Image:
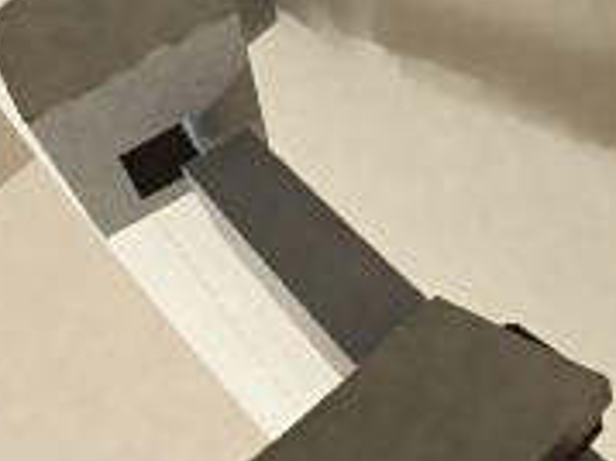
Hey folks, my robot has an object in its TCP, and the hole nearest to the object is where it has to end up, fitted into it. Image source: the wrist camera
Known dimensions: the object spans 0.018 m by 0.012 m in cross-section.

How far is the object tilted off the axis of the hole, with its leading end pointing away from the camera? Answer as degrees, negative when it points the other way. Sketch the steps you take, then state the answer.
If it were straight, the object would be seen about 66° from end-on
It's seen about 38° from end-on
Its back end leans 66 - 38 = 28° nearer to the camera, so its leading end points further from the camera
=> +28
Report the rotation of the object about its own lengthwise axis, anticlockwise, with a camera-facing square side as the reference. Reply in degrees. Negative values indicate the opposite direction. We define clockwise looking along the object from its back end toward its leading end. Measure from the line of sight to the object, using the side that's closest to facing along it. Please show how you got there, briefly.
Across its leading end, its midline runs from (194, 193) to (255, 154)
Square to the camera, that would run from (197, 198) to (252, 149)
So it's rolled about 11° clockwise
=> -11
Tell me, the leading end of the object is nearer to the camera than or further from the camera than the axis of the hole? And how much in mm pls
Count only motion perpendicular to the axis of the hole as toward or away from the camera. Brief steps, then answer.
Leading end at (225, 174), hole at (164, 161)
Gap along the axis ≈ 5.3 mm
Pushed straight in, it lands at (209, 149)
Its miss has a component of 13.4 px further from the camera
Scale that way ≈ 2.64 px/mm
Offset = 13.4 / 2.64 = 5.1 mm
=> further, 5.1 mm
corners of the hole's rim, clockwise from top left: (117, 156), (189, 117), (207, 164), (142, 201)
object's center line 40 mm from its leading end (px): (349, 307)
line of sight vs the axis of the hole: 64 degrees
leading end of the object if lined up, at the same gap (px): (179, 186)
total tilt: 29 degrees
